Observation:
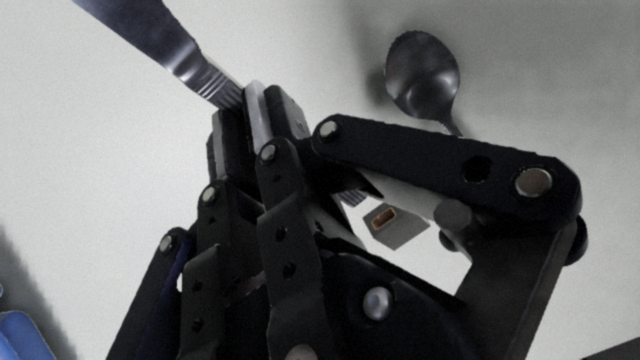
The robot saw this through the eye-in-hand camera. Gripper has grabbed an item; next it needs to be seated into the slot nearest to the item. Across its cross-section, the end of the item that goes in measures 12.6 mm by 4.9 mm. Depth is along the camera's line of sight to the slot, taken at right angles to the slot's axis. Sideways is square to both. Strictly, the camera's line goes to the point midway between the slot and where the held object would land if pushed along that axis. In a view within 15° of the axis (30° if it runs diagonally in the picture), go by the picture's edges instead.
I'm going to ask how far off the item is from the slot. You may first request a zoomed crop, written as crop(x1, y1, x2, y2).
crop(340, 170, 440, 270)
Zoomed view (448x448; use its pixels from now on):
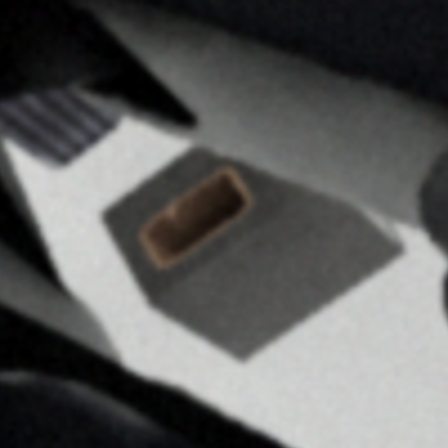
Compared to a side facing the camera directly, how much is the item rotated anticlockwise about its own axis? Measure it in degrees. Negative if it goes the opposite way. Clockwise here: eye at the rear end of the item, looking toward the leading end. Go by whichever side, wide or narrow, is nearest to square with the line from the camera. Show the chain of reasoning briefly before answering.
Across its leading end, its midline runs from [49, 162] to [121, 108]
Square to the camera, that would run from [56, 171] to [113, 99]
So it's rolled about 17° clockwise
Answer: -17
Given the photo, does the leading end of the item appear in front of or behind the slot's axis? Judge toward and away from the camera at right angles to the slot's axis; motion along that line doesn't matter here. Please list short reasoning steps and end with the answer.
Leading end at [84, 135], slot at [194, 217]
Gap along the axis ≈ 24.2 mm
Pushed straight in, it lands at [164, 193]
Its miss has a component of 38.5 px away from the viewer
Scale that way ≈ 6.37 px/mm
Offset = 38.5 / 6.37 = 6.0 mm
Answer: Behind
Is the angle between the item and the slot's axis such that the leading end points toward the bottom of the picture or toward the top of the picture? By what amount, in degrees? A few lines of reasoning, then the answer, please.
Leading end at [84, 135]
10 mm back along its center line: [48, 106]
If it were straight, that would be at [47, 108]
The difference has a component of 1.9 px toward the top of the picture
At about 8.1 px/mm, that's 1.9 / 8.1 = 0.2 mm
Its rear end leans asin(0.2 / 10) = 1° that way, so its leading end points toward the bottom of the picture
Answer: 1° down
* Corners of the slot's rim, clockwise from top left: [141, 228], [225, 168], [249, 206], [163, 266]
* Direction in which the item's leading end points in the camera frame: [0.53, 0.40, 0.75]
